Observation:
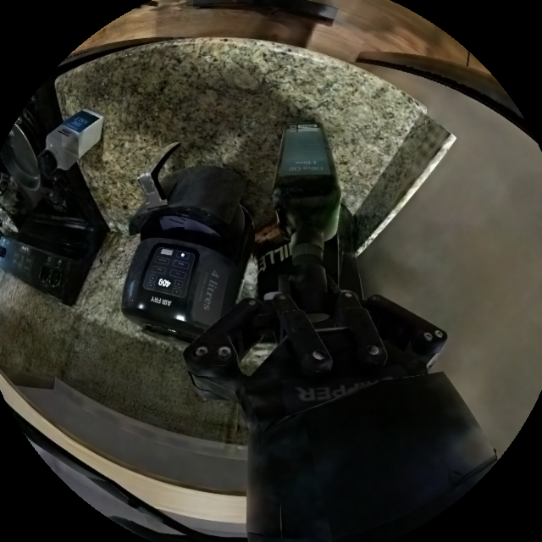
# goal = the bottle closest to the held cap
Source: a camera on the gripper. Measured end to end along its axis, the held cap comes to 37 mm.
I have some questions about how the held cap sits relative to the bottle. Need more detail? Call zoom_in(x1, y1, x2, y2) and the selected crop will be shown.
zoom_in(190, 180, 350, 340)
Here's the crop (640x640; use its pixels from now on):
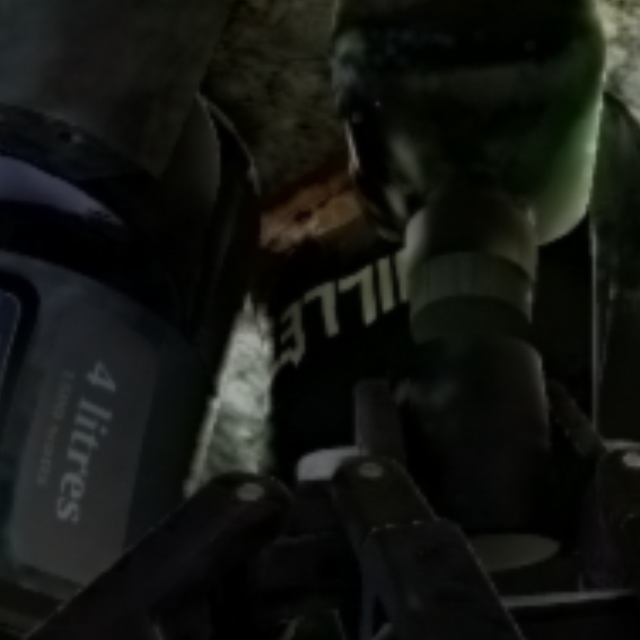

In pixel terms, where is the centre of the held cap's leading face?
x=464, y=371

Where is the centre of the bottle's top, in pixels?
x=470, y=330

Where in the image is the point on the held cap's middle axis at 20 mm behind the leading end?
x=473, y=466

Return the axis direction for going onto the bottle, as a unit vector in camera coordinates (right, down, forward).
[0.11, -0.86, 0.50]

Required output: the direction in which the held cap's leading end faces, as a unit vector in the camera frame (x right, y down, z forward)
[-0.02, -0.89, 0.46]

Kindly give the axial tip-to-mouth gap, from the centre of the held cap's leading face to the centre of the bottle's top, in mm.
18.6 mm

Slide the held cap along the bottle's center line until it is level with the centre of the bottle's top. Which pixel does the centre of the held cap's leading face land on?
x=465, y=295

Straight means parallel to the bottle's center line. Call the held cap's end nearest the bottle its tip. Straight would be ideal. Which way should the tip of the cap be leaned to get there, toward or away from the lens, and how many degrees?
Away from the lens, 4°

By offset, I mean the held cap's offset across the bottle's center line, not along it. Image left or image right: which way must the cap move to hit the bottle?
Image right

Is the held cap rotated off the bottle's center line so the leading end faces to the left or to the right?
Left

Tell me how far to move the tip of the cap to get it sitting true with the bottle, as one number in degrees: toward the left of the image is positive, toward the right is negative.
-7°

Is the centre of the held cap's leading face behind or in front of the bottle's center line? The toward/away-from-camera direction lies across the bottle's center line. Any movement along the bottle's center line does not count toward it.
In front
